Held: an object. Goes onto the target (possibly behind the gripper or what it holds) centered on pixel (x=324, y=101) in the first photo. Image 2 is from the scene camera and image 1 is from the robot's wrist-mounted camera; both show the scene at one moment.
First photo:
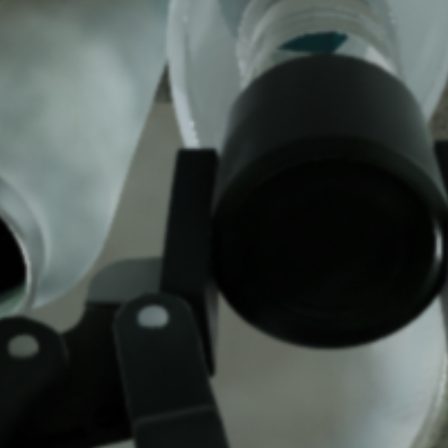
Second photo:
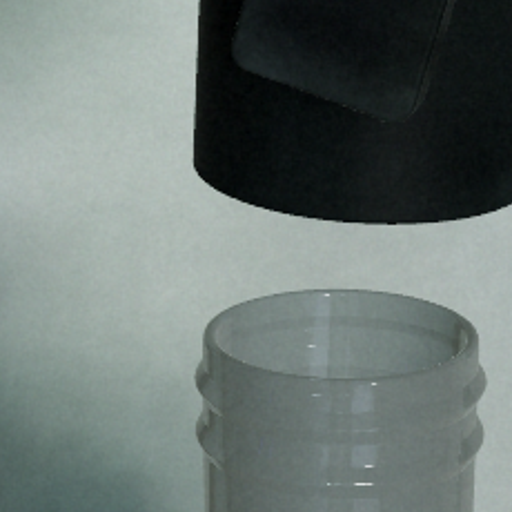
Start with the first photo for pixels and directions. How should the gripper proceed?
Tilt the object's back end 3° toward the camera, pivoting on its leading end. Move the object 2 mm toward the camera. Then slide it straight on.
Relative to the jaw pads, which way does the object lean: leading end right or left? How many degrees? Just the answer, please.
0°
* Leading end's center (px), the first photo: (325, 149)
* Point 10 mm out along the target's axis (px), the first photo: (326, 118)
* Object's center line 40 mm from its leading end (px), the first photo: (332, 252)
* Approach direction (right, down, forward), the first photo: [-0.05, -0.24, 0.97]
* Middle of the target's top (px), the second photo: (340, 331)
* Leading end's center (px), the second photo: (361, 172)
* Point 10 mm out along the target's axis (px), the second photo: (341, 255)
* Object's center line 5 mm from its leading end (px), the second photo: (363, 133)
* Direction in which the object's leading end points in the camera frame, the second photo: [-0.03, 0.94, 0.33]
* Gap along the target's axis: 21 mm
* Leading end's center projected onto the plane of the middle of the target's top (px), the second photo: (358, 335)
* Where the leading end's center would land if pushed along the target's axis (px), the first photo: (322, 112)
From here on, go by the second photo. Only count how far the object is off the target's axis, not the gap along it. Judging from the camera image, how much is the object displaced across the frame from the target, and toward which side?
2 mm toward the right
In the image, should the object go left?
Yes
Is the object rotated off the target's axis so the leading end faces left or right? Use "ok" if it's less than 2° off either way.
Left
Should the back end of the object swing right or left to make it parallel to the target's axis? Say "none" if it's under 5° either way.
none
